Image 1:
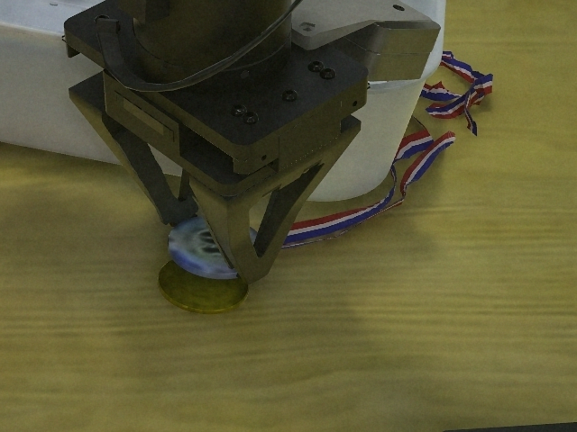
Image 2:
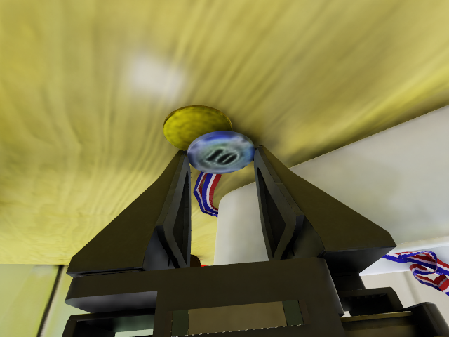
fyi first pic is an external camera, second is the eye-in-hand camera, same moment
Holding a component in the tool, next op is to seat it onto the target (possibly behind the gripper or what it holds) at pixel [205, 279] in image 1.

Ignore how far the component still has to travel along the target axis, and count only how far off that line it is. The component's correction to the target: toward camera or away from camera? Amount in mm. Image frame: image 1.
Toward camera, 19.2 mm.
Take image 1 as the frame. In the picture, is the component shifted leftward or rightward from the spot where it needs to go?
It's shifted rightward.
